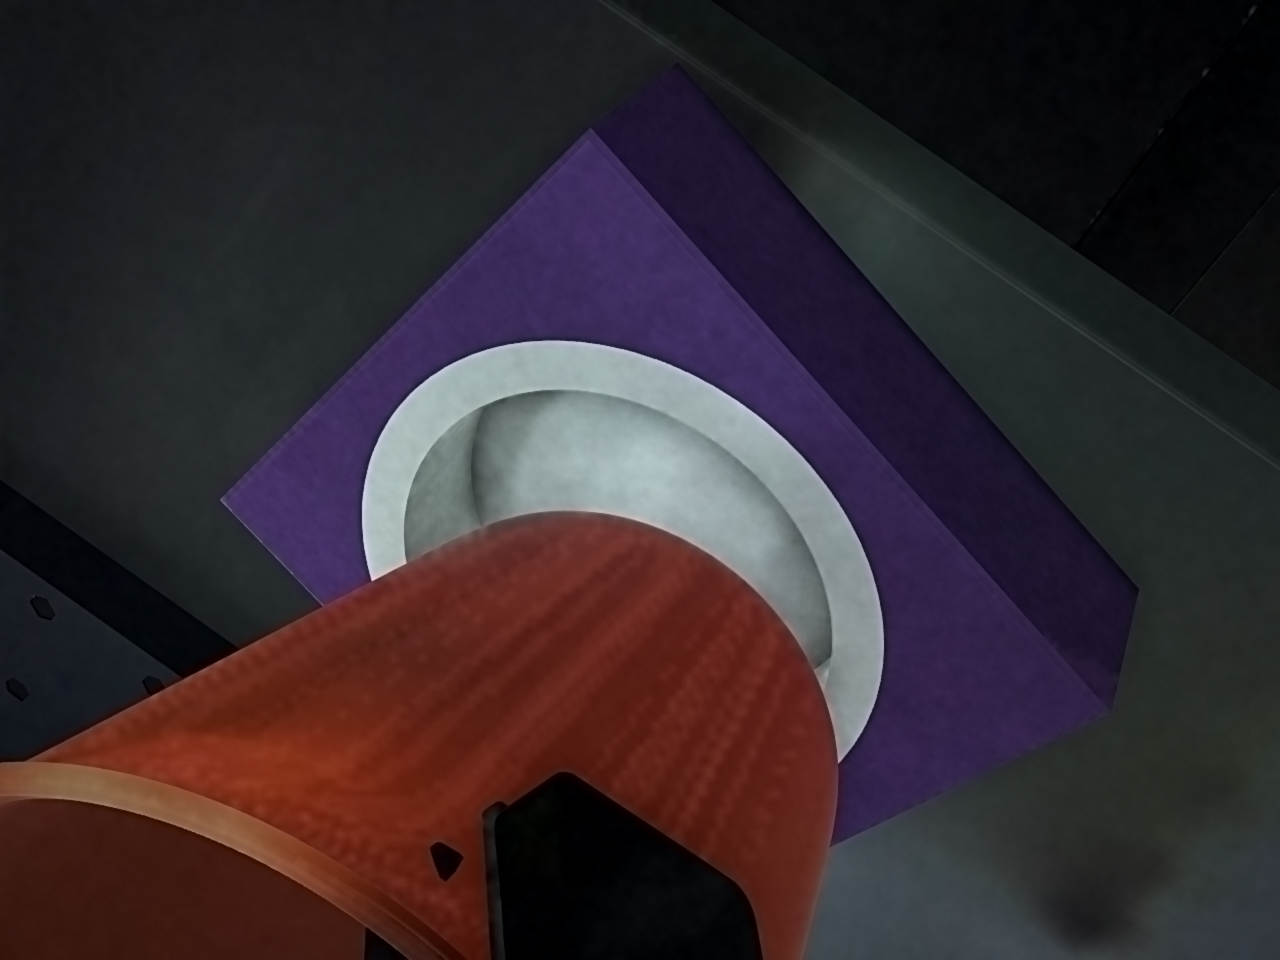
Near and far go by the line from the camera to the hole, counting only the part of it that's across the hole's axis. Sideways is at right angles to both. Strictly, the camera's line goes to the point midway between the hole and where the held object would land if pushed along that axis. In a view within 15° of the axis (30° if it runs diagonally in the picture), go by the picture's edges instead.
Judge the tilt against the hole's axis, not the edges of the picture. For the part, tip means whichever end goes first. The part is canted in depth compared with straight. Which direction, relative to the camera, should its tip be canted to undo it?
Toward the camera
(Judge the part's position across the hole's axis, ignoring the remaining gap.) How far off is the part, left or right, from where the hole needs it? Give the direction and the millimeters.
9.3 mm right
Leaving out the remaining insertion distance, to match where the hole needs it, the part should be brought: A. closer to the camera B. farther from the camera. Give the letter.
B
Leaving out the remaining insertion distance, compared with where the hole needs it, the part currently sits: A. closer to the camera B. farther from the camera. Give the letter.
A
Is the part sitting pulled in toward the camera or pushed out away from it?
Pulled in toward the camera, 5.9 mm.
